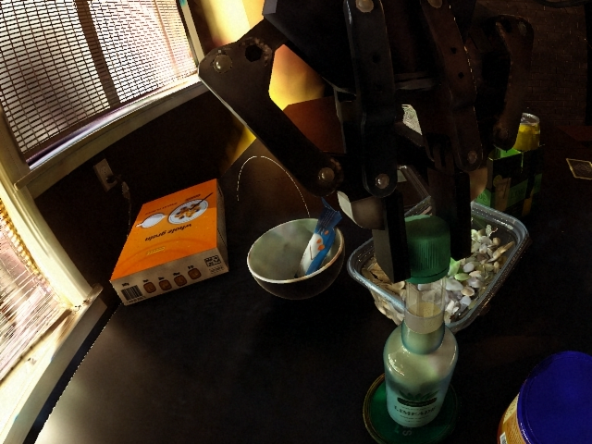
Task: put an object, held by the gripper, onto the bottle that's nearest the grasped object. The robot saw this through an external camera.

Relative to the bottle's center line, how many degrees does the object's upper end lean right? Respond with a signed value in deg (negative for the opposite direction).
-3

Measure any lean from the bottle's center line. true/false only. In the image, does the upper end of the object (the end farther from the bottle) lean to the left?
true

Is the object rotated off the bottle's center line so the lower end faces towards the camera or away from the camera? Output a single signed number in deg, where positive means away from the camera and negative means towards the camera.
-10
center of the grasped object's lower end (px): (422, 267)
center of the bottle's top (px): (426, 278)
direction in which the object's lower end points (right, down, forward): [0.24, 0.90, 0.37]
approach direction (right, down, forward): [0.25, 0.81, 0.52]
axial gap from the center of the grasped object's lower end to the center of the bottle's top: 7.4 mm
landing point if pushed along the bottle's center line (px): (422, 279)
